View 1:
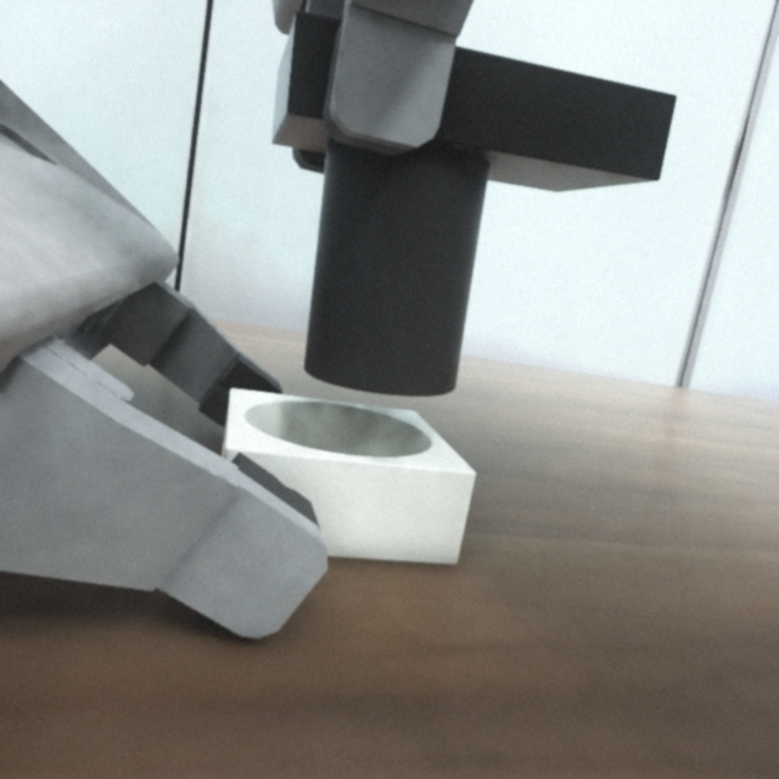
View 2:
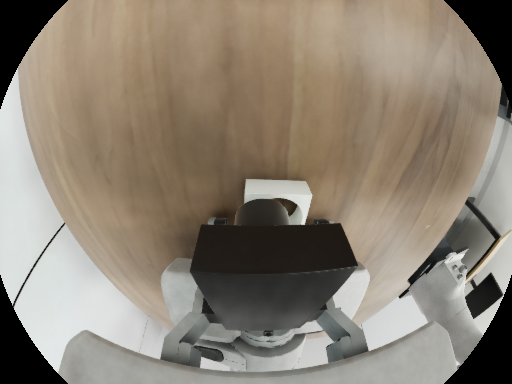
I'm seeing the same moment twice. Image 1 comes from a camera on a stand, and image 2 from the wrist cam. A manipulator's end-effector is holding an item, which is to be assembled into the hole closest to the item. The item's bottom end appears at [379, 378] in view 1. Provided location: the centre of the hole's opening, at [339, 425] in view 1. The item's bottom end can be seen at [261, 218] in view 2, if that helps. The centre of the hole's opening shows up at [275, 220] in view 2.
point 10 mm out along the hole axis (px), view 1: [346, 381]
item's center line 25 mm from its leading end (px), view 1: [393, 271]
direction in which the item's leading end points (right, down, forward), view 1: [-0.13, 0.97, 0.20]
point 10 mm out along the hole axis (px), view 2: [277, 229]
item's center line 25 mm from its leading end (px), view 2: [263, 248]
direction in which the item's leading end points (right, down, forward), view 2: [-0.01, -0.60, 0.80]
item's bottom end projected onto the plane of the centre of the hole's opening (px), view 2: [261, 209]
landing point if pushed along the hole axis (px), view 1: [372, 417]
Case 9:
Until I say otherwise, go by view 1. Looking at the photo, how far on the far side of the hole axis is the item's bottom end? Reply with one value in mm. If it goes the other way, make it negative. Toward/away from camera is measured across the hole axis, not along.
13
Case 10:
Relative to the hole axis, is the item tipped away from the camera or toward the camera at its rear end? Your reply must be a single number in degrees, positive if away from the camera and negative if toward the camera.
-1
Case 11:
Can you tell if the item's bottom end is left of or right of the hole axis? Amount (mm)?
7 mm right
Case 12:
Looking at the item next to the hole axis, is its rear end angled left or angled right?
left
